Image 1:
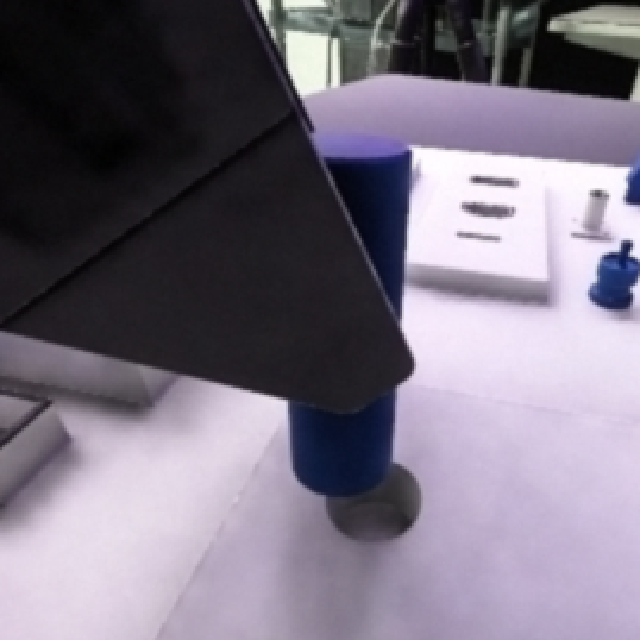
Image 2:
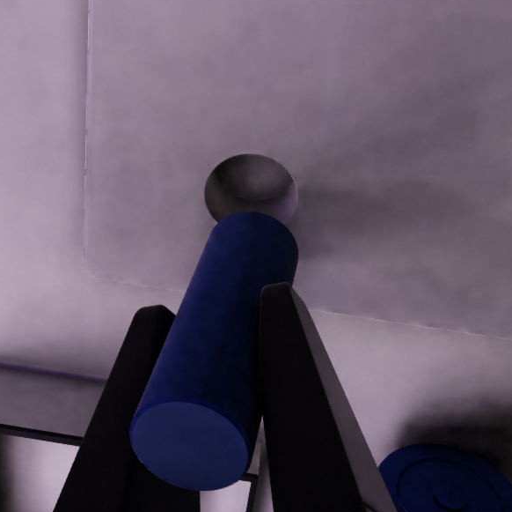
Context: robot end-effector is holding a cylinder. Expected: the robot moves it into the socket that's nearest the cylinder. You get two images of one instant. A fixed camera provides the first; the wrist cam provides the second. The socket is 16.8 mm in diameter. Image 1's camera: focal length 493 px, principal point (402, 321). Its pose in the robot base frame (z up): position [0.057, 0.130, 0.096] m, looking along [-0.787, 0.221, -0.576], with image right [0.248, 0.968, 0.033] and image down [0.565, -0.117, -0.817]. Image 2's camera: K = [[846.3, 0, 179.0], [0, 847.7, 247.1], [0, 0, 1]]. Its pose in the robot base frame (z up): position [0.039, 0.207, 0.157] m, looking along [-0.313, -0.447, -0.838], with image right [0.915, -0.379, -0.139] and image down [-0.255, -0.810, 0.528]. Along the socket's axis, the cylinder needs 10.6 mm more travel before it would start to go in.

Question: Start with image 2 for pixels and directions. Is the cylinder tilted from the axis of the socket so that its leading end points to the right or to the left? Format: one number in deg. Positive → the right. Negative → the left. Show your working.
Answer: Leading end at (252, 250)
30 mm back along its center line: (219, 355)
If it were straight, that would be at (239, 360)
The difference has a component of 20.6 px to the left
At about 6.87 px/mm, that's 20.6 / 6.87 = 3.0 mm
Its back end leans asin(3.0 / 30) = 6° that way, so its leading end points to the right
Answer: 6
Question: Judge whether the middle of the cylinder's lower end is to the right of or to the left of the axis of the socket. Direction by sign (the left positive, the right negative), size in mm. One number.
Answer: -1.7
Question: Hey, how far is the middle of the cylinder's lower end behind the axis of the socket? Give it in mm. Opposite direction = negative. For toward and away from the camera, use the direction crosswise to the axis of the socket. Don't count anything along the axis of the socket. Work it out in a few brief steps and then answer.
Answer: Image 2: leading end at (252, 250), socket at (250, 196)
Image 1: leading end at (342, 459), socket at (374, 497)
Let g be the gap along the axis, d the offset away from image 2's camera, and s the offset to the right in image 2
s ≈ 1.7 mm
In image 2 it looks 9.4 mm out along the axis: 0.48 g + 0.88 d - 0.01 s = 9.4
In image 1 it looks -5.1 mm across the axis (right is positive): -0.97 d - 0.26 s = -5.1
Solving: g = 10.8 mm, d = 4.8 mm
Answer: 4.8
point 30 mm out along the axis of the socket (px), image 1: (374, 367)
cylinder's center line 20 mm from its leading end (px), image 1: (342, 357)
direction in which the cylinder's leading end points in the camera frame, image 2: [0.24, -0.51, 0.83]
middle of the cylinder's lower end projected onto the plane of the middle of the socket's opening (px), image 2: (256, 220)
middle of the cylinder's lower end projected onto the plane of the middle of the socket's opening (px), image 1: (344, 499)
